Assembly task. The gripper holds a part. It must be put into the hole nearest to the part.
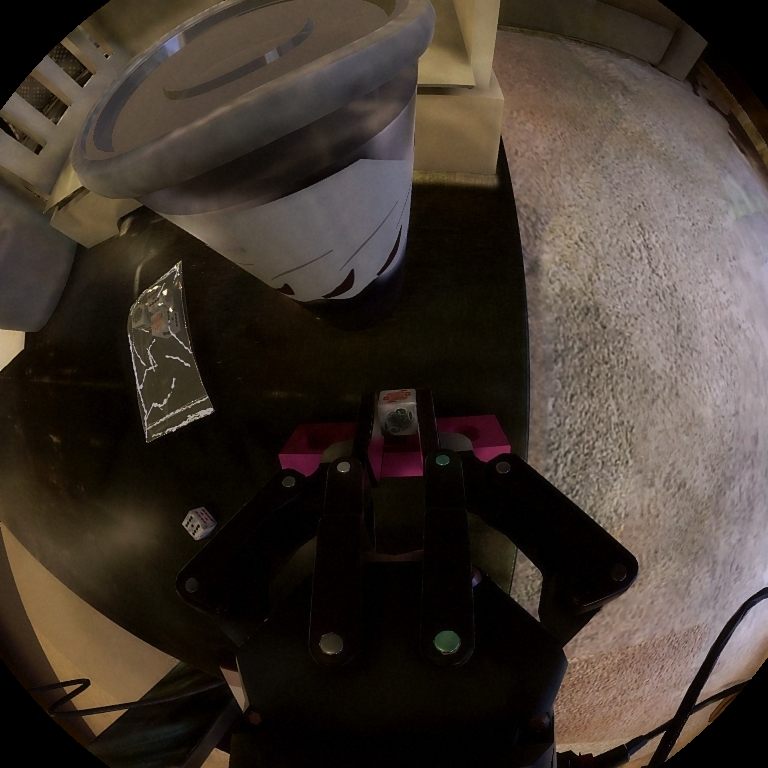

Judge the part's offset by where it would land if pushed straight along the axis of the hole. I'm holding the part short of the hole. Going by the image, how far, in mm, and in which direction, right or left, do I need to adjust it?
5.8 mm, left
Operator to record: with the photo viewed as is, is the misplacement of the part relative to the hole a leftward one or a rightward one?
Rightward
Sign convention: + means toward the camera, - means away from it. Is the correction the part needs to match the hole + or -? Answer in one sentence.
The correction is -.
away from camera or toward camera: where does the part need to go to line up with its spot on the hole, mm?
away from camera, 6.8 mm
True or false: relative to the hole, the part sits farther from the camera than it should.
False
